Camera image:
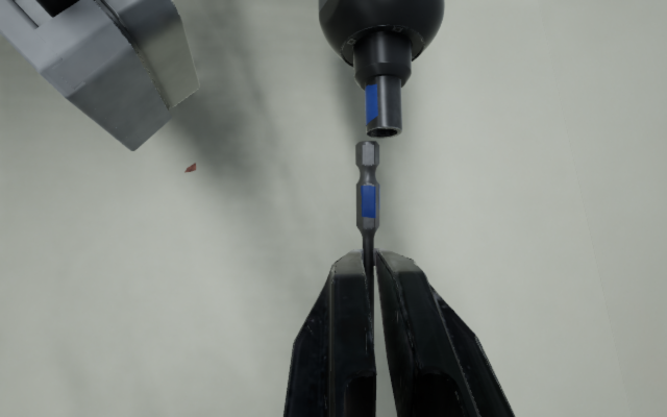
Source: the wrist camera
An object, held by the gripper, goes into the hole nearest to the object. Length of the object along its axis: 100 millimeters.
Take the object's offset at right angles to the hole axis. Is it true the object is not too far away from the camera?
No
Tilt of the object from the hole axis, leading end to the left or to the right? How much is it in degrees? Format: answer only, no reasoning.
right, 1 degree
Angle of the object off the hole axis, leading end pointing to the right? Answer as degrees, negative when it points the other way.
+1
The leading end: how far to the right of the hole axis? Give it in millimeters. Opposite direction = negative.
-4.9
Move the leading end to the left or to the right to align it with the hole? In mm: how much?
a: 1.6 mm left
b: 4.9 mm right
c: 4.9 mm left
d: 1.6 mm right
b
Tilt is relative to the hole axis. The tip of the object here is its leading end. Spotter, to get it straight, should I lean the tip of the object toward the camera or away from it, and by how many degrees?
Away from the camera, 13°
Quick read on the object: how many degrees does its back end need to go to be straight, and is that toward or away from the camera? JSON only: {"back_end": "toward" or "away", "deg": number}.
{"back_end": "toward", "deg": 13}
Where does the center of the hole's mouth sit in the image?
(384, 133)
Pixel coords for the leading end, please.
(367, 141)
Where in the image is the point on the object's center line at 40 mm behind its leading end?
(368, 271)
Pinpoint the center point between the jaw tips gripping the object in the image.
(367, 255)
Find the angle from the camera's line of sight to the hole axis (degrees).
73 degrees
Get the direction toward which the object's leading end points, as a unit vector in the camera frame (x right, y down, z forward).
[-0.02, -0.99, -0.14]
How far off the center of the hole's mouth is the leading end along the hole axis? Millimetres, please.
1.2 mm
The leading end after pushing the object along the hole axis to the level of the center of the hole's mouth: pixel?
(367, 137)
